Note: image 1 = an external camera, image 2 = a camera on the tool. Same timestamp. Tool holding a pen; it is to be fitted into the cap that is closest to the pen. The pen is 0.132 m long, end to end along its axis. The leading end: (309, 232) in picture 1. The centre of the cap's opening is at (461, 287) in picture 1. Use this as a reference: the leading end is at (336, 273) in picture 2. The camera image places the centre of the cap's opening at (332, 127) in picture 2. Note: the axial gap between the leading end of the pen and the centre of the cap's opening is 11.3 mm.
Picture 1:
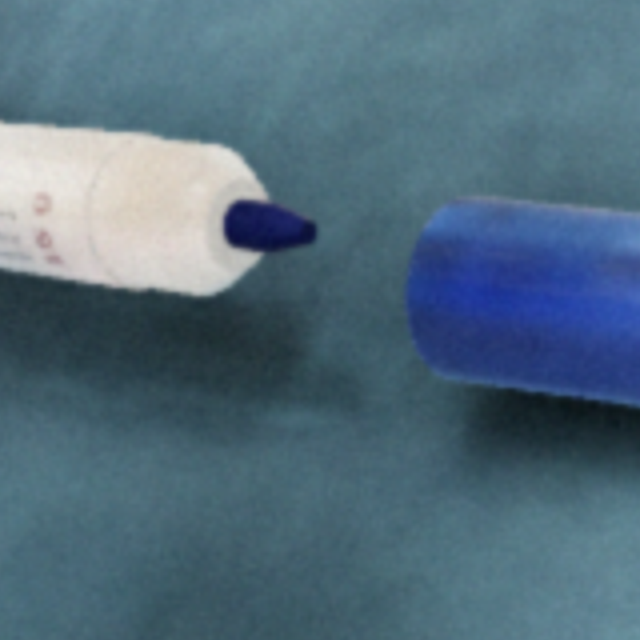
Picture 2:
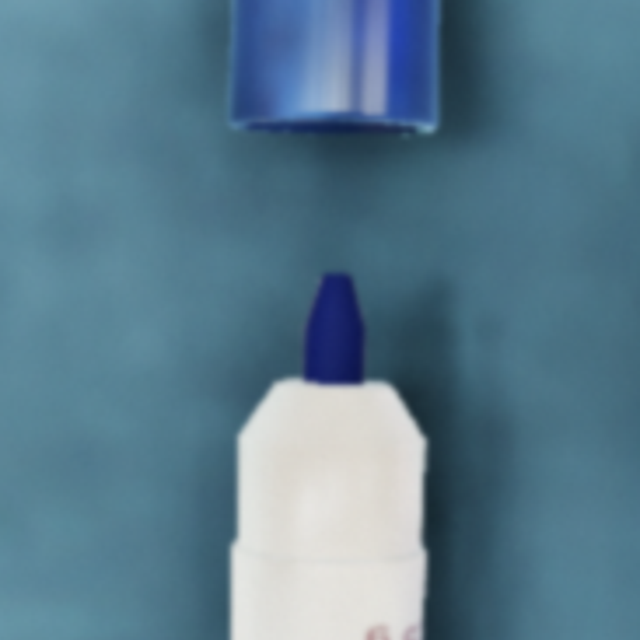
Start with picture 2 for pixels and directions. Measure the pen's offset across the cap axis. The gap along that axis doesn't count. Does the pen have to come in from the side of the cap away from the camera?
No
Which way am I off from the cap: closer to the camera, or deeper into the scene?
Closer to the camera.
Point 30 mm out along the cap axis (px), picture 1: (205, 256)
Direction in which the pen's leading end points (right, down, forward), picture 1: [0.77, 0.12, -0.63]
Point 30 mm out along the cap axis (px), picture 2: (325, 510)
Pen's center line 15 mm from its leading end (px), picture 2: (330, 477)
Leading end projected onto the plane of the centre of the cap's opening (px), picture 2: (339, 119)
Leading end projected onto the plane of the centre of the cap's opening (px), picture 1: (414, 243)
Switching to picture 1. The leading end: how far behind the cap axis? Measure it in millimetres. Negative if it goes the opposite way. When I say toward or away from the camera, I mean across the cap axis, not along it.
-6.7
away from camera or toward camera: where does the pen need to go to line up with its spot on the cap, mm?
away from camera, 6.7 mm
